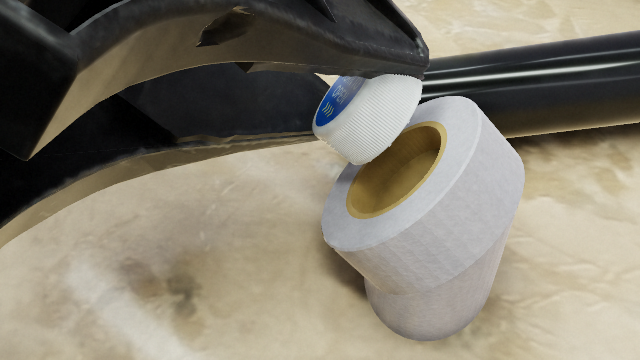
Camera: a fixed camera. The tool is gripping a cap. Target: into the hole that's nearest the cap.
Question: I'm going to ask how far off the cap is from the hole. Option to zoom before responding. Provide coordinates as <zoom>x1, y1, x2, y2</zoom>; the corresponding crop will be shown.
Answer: <zoom>280, 20, 490, 230</zoom>
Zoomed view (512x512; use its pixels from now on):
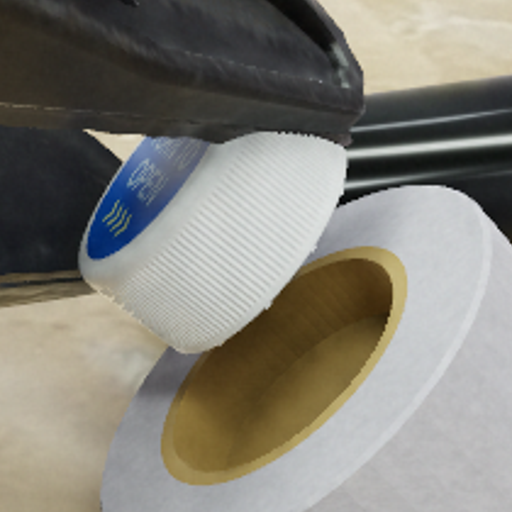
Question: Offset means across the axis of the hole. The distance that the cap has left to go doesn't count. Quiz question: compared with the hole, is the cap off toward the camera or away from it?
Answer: Away from it
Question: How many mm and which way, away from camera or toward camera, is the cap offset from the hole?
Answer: 9.2 mm away from the camera.
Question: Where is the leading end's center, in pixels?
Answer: (256, 246)
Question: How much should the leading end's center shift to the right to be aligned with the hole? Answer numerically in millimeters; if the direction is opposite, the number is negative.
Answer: -7.2
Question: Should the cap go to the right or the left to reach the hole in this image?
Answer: The left
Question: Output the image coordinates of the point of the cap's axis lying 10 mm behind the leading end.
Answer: (191, 196)
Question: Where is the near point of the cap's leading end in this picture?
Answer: (292, 281)
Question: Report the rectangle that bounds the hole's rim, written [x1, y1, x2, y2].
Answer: [173, 258, 393, 471]
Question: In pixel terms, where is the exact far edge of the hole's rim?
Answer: (241, 319)
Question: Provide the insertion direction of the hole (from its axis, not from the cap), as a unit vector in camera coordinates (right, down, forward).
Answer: [0.67, 0.64, 0.37]
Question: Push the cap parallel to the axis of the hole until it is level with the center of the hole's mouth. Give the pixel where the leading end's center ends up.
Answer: (300, 293)
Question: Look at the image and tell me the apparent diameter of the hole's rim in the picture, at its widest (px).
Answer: 280
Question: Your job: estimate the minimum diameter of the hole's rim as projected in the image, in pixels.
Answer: 123
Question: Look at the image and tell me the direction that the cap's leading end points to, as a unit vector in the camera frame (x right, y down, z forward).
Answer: [0.78, 0.54, 0.32]
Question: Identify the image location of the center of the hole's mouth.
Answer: (278, 362)
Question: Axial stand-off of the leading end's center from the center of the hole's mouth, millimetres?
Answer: 8.2 mm
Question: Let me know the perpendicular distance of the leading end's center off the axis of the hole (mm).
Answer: 11.7
